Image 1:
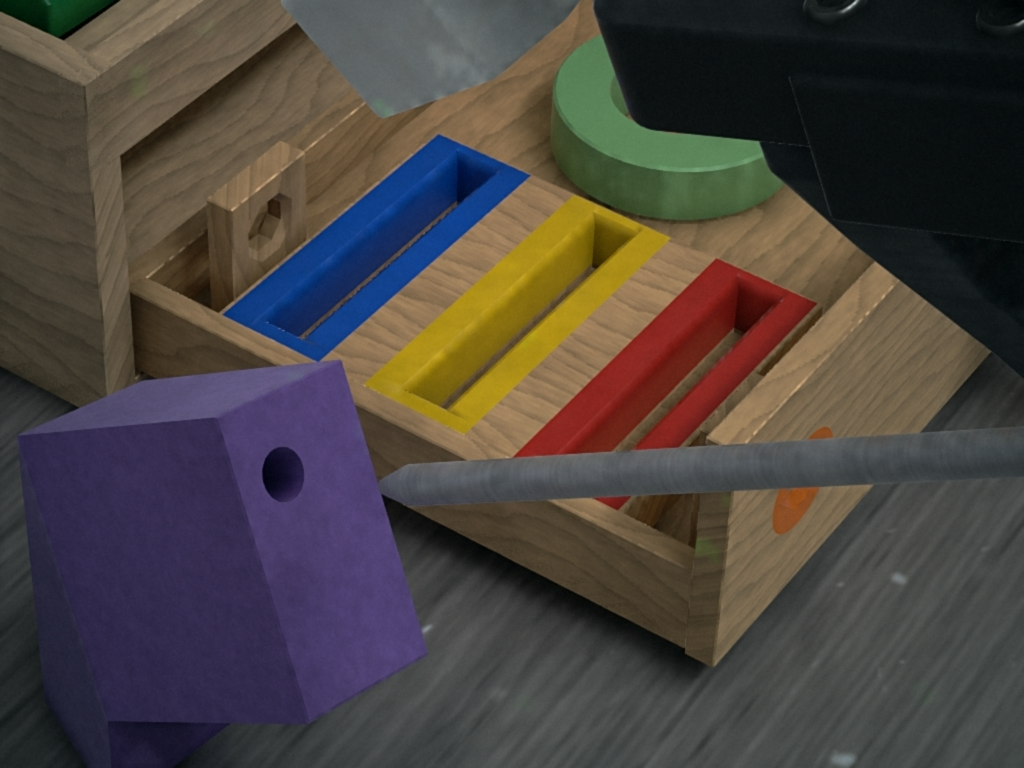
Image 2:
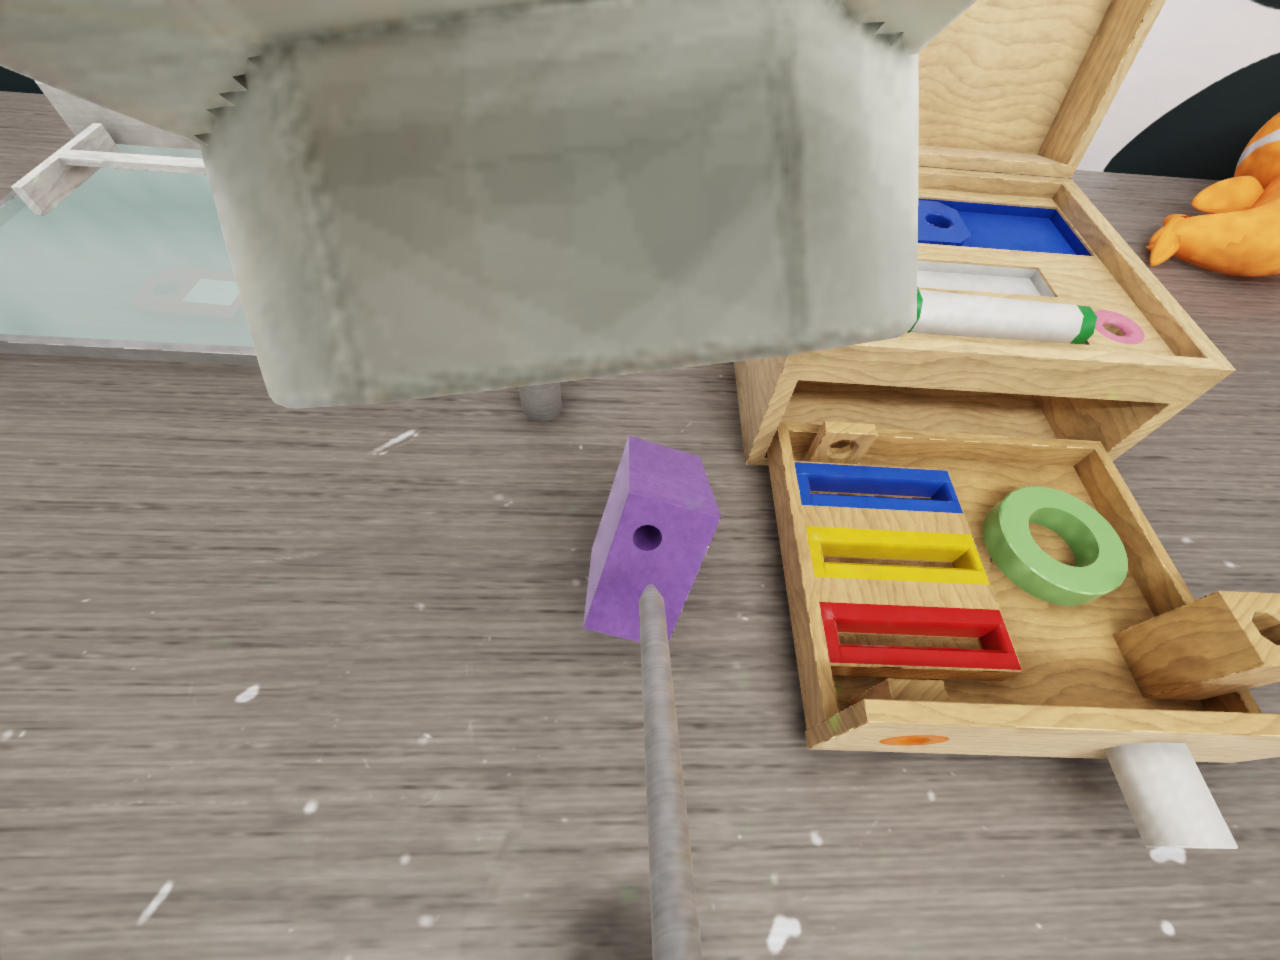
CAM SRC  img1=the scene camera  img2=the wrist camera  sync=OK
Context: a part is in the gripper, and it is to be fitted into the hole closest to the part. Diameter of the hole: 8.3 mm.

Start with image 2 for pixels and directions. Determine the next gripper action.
Move the part 3.4 mm towards the camera. Then slide it straight in.
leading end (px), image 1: [381, 486]
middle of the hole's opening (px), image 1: [283, 474]
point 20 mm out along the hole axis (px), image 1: [376, 467]
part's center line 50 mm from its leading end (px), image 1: [643, 472]
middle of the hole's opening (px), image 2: [647, 537]
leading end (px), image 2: [650, 586]
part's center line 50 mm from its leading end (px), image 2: [663, 764]
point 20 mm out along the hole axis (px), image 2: [650, 578]
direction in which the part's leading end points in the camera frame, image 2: [-0.03, -0.40, 0.92]
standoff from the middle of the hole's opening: 18.8 mm
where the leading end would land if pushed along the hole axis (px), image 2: [647, 548]
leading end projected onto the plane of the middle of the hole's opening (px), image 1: [294, 492]
